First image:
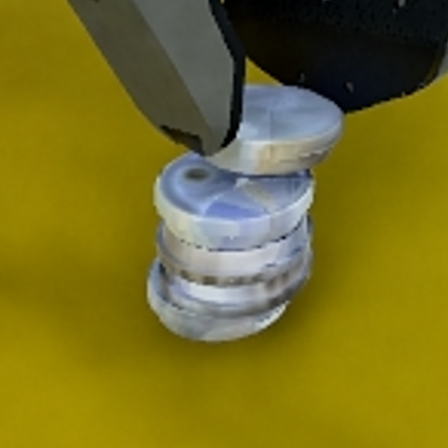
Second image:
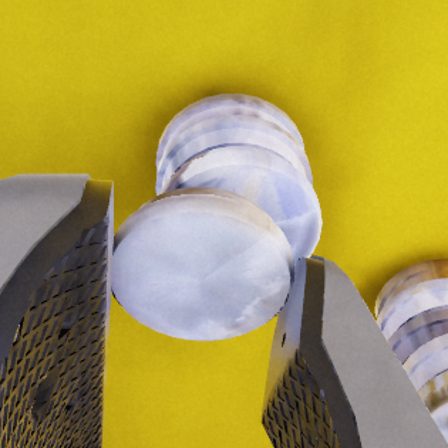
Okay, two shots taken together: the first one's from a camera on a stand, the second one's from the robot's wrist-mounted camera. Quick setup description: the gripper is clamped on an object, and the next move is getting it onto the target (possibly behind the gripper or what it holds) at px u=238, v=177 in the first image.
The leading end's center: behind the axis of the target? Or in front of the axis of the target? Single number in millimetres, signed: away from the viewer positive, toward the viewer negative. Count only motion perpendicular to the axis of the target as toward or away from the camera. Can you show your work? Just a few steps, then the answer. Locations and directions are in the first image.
The first image: leading end at [266, 143], target at [238, 177]
The second image: leading end at [202, 249], target at [237, 232]
Let g be the gap along the axis, d the offset away from the first image's camera, and s the offset to the right in the first image
s ≈ 4.2 mm
In the first image it looks 5.9 mm out along the axis: 0.85 g + 0.53 d - 0.01 s = 5.9
In the second image it looks -5.2 mm across the axis (right is positive): -0.77 d - 0.64 s = -5.2
Solving: g = 5.0 mm, d = 3.3 mm
Answer: +3.3

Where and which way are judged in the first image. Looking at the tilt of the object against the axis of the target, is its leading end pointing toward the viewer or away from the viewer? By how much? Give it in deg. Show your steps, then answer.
Leading end at [266, 143]
10 mm back along its center line: [270, 92]
If it were straight, that would be at [270, 93]
The difference has a component of 1.5 px away from the viewer
At about 2.54 px/mm, that's 1.5 / 2.54 = 0.6 mm
Its rear end leans asin(0.6 / 10) = 3° that way, so its leading end points toward the viewer
Answer: 3° toward

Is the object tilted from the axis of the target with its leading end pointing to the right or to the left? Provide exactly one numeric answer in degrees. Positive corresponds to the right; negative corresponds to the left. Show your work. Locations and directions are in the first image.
Leading end at [266, 143]
10 mm back along its center line: [270, 92]
If it were straight, that would be at [270, 93]
The difference has a component of 0.2 px to the right
At about 6.07 px/mm, that's 0.2 / 6.07 = 0.0 mm
Its rear end leans asin(0.0 / 10) = 0° that way
Answer: 0

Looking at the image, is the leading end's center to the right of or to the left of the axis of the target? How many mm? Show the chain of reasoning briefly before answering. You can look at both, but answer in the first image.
Leading end at [266, 143], target at [238, 177]
Gap along the axis ≈ 4.9 mm
Pushed straight on, it lands at [264, 167]
Its miss has a component of 25.3 px to the right
Scale that way ≈ 6.0 px/mm
Offset = 25.3 / 6.0 = 4.2 mm
Answer: 4.2 mm right
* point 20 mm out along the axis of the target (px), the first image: [245, 74]
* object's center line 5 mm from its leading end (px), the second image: [200, 273]
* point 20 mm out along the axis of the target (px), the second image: [242, 331]
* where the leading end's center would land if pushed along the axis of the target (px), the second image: [202, 228]
